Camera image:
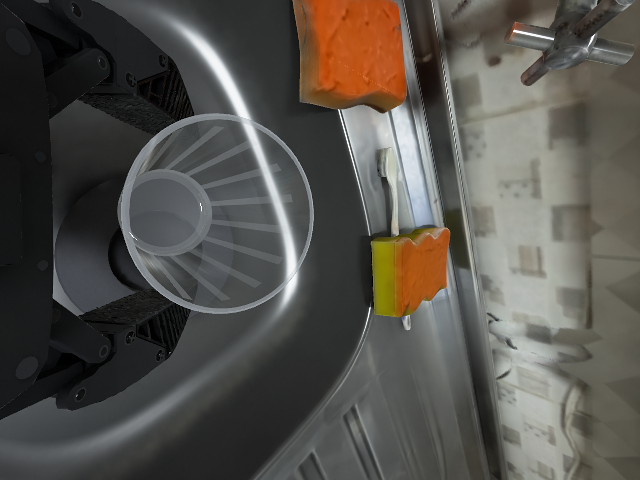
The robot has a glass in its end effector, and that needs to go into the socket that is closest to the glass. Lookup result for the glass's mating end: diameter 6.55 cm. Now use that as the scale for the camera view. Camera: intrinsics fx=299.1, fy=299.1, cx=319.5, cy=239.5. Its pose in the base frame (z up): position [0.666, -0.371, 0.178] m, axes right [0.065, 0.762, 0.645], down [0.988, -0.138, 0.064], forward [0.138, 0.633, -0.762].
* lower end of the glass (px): [165, 213]
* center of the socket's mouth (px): [159, 252]
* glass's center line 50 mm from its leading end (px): [184, 214]
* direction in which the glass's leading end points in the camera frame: [-0.65, -0.08, 0.76]
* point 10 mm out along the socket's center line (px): [162, 254]

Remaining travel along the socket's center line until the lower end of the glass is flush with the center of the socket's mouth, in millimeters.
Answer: Unclear when looking along the axis: roughly 0 to 12 mm. A look from the side would help.
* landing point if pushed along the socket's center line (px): [165, 213]

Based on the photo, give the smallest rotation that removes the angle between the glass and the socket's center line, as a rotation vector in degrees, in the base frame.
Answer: [0, -1, 0]

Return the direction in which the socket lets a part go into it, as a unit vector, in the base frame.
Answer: [0.00, 0.00, -1.00]

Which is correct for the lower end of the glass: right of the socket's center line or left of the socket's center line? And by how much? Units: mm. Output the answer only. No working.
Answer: right, 5 mm

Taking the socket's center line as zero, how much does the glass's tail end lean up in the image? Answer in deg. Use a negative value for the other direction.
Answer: -1

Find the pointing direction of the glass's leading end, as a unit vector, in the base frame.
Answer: [-0.02, -0.01, -1.00]

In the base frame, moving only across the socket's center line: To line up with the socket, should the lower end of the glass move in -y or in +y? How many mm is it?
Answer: -y, 8 mm

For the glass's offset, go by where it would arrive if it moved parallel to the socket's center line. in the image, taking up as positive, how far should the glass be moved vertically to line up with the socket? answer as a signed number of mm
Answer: -31 mm
